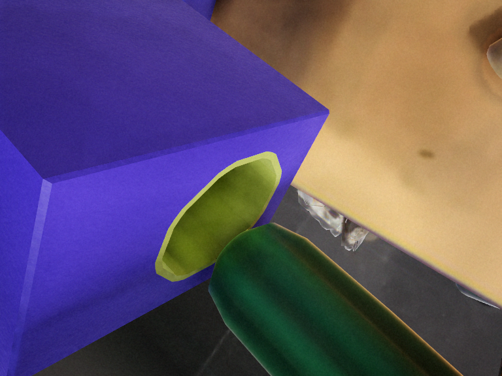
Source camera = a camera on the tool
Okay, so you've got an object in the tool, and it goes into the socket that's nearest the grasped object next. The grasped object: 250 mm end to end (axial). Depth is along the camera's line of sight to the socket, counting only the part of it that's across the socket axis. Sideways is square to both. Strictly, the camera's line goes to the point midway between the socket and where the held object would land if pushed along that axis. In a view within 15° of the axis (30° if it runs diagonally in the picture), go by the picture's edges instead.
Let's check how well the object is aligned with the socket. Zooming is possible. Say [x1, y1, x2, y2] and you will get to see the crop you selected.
[90, 66, 400, 376]
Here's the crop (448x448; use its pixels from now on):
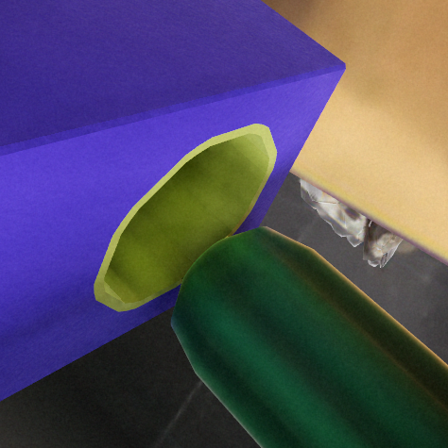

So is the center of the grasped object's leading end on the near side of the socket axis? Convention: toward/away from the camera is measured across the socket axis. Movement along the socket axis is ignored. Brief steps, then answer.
Leading end at (207,264), socket at (192,221)
Gap along the axis ≈ 1.6 mm
Pushed straight in, it lands at (200,256)
Its miss has a component of 30.4 px to the far side
Scale that way ≈ 2.67 px/mm
Offset = 30.4 / 2.67 = 11.4 mm
=> no

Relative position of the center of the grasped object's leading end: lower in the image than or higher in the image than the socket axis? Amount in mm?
lower, 2.6 mm

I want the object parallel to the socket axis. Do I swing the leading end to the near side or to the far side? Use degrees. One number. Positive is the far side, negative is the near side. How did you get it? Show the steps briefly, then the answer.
If it were straight, the object would be seen about 71° from end-on
It's seen about 72° from end-on
Its back end leans 72 - 71 = 1° to the far side, so its leading end points to the near side
=> 1

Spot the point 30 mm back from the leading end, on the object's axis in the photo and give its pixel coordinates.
(372,426)

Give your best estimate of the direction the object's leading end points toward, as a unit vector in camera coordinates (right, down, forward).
[-0.69, -0.63, 0.36]

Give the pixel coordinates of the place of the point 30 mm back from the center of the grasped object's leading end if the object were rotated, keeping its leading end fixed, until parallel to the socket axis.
(372,425)
